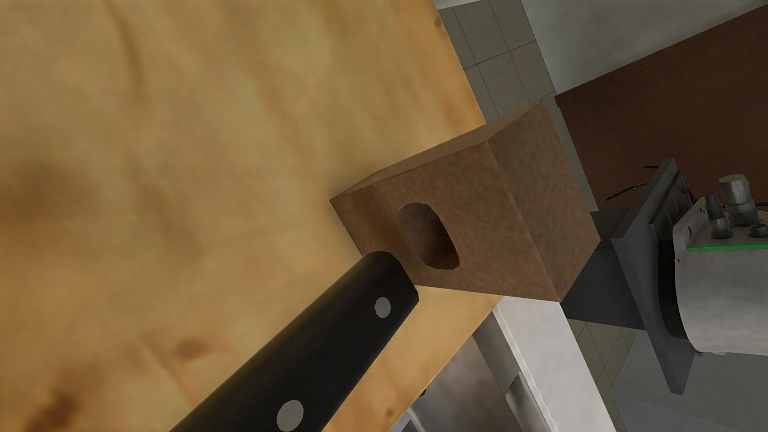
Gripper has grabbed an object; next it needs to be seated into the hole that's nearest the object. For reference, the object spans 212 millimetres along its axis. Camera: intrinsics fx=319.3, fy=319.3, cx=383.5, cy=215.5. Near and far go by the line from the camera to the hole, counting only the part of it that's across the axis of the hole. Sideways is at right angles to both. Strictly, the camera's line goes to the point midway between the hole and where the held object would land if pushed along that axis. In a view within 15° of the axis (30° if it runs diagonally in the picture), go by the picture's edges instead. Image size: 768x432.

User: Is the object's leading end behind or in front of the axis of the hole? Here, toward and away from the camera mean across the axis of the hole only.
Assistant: behind
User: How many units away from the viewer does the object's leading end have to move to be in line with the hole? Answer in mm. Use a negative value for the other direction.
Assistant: -20.3
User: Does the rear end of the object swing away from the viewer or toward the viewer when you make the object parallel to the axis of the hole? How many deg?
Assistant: 12 degrees away
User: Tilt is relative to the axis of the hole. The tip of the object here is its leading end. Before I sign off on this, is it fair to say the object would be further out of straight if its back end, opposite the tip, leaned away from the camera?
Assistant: No
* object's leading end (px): [390, 278]
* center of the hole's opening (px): [427, 237]
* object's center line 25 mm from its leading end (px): [350, 322]
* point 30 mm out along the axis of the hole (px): [367, 289]
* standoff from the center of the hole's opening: 12.2 mm
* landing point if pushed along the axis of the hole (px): [410, 260]
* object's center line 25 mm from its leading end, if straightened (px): [342, 320]
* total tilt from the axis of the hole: 13 degrees
